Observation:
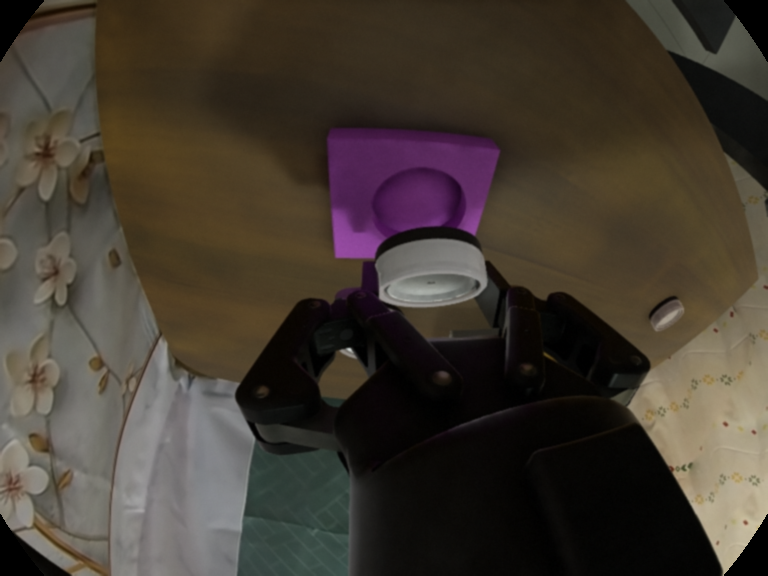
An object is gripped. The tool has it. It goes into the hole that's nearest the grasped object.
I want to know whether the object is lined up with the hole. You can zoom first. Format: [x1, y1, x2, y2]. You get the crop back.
[340, 110, 540, 310]
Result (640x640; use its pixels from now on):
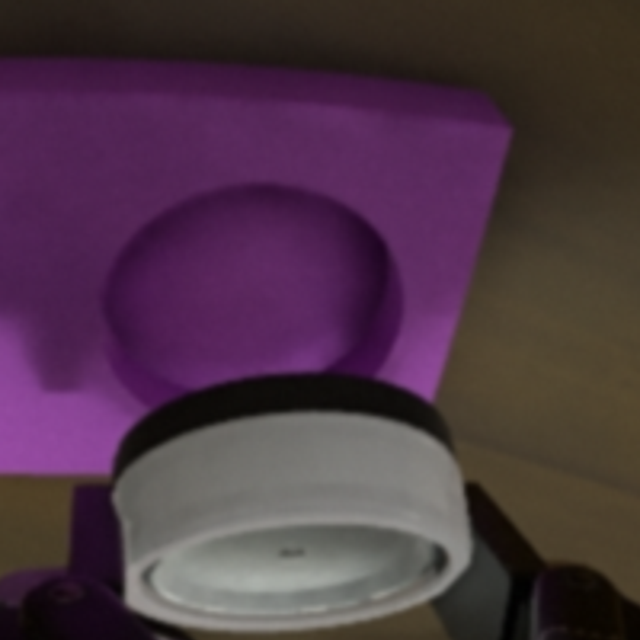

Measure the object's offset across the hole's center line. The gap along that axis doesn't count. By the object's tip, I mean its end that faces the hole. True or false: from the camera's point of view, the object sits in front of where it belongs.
False

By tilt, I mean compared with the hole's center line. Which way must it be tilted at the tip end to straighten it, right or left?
left

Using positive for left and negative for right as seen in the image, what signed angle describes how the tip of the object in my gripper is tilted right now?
-5°

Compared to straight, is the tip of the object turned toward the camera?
Yes

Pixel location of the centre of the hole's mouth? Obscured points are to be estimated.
(252, 319)

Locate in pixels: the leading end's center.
(282, 455)

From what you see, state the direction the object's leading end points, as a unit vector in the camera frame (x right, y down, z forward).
[-0.03, -0.94, 0.33]

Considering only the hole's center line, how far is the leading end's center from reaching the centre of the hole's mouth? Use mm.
37 mm

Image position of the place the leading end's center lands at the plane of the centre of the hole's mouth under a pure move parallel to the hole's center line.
(257, 329)

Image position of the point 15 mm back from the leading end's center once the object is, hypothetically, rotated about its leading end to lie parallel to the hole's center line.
(294, 519)
